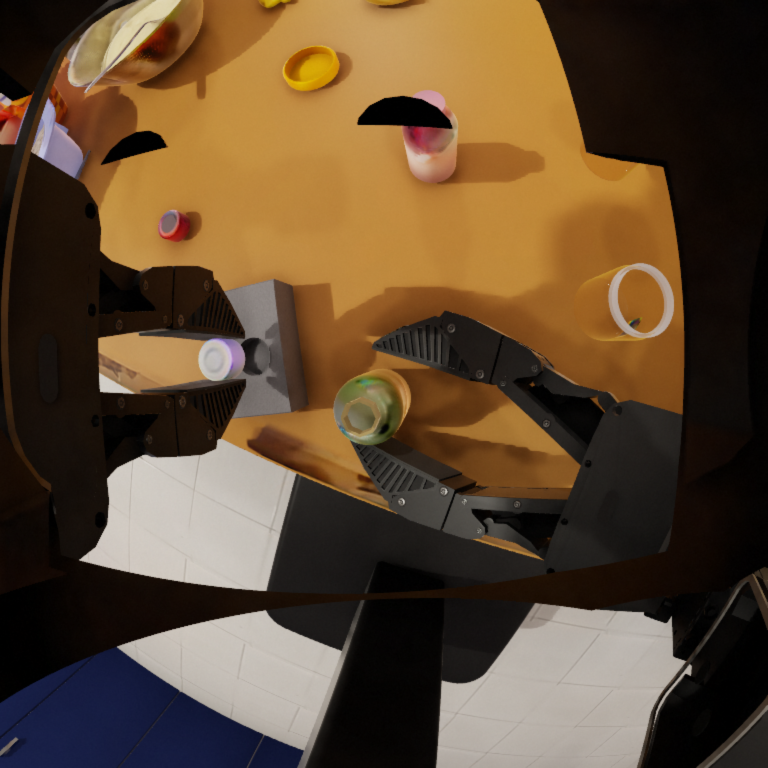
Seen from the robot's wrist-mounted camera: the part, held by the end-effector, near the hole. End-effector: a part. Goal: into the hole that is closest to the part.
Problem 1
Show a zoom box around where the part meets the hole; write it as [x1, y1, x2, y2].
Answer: [180, 300, 280, 400]
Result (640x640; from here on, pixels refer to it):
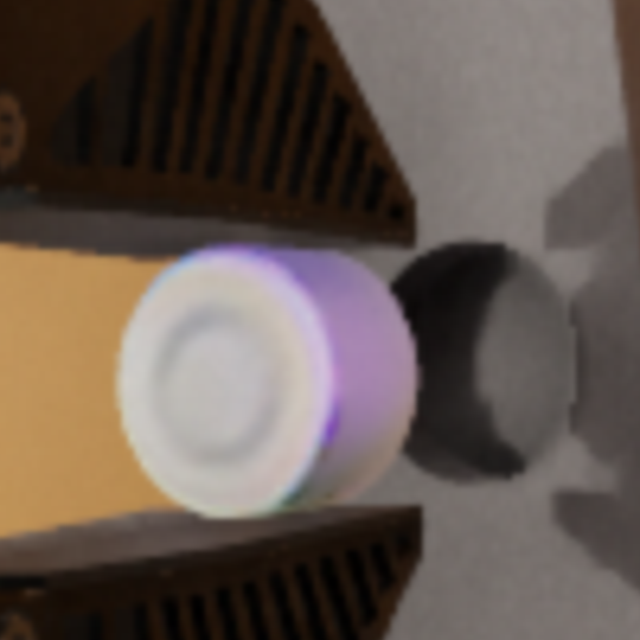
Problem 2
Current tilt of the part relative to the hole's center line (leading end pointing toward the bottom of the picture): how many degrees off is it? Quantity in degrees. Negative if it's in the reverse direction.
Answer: 1
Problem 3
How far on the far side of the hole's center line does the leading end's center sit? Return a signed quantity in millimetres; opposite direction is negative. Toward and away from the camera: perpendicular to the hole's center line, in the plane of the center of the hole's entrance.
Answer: 2.9
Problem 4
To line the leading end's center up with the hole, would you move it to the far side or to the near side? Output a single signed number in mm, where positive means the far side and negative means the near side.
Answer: -2.9
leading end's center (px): (311, 377)
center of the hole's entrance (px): (470, 363)
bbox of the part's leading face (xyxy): [206, 247, 423, 507]
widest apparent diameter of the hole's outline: 244 px
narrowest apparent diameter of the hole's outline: 210 px
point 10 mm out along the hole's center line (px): (420, 367)
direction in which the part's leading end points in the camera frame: [0.13, -0.09, 0.99]
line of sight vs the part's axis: 31 degrees
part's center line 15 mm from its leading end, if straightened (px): (219, 385)
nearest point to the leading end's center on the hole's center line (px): (338, 374)
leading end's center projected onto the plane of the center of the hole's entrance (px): (445, 366)
